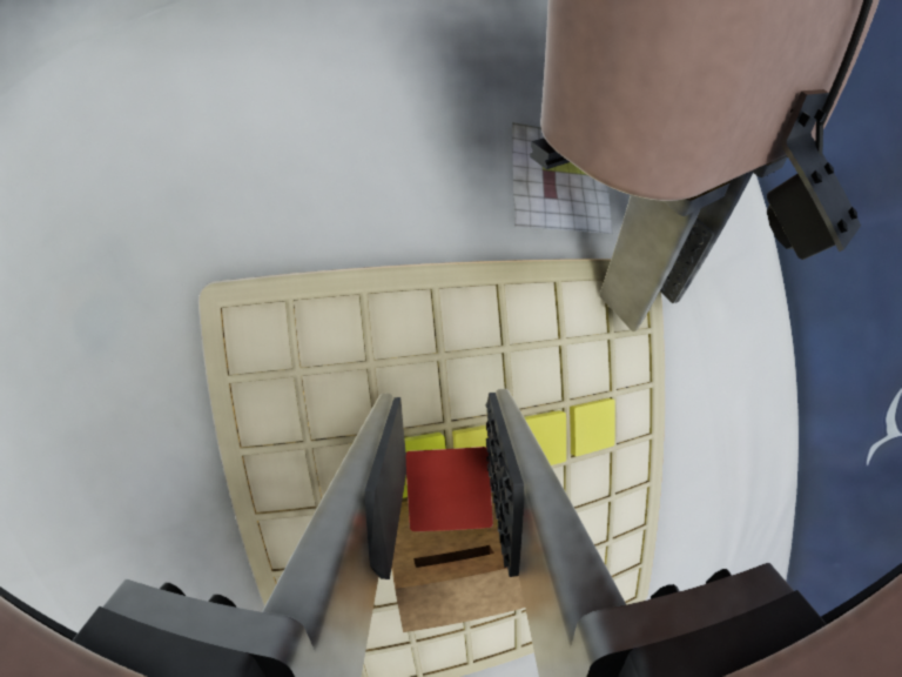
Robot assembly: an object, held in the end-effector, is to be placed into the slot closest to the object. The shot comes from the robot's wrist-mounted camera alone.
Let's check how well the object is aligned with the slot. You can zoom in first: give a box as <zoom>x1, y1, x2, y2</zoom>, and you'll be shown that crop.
<zoom>390, 400, 580, 590</zoom>
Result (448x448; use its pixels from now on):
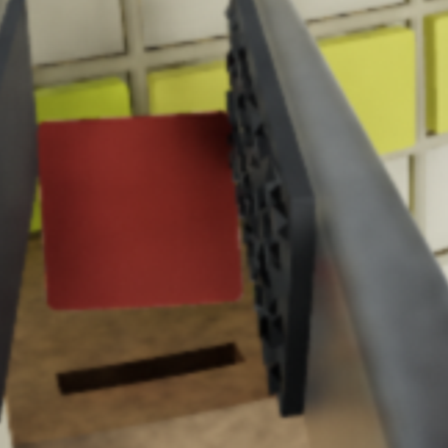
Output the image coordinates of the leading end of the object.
(145, 304)
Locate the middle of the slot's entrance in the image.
(150, 369)
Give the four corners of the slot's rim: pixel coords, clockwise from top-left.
(55, 373), (234, 342), (246, 362), (61, 395)
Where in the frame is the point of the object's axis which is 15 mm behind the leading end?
(138, 194)
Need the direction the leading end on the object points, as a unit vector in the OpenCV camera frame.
[0.06, 0.96, -0.26]
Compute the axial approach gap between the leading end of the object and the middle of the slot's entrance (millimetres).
13.0
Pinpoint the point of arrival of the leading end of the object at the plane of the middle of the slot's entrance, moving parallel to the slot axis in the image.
(153, 383)
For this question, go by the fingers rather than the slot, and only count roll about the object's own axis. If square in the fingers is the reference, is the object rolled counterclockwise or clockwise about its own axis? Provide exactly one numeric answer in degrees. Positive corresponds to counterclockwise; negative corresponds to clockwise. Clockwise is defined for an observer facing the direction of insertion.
-2
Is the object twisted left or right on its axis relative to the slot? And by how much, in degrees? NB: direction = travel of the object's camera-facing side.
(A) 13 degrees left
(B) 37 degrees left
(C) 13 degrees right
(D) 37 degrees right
A
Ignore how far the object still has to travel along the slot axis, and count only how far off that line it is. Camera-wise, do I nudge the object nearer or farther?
farther
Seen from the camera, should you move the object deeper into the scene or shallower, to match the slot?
Deeper
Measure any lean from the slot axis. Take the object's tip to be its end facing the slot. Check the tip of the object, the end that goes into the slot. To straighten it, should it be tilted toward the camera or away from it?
Away from it
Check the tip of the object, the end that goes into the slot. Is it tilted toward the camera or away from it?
Toward the camera
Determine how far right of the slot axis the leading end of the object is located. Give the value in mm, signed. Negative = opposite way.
0.2
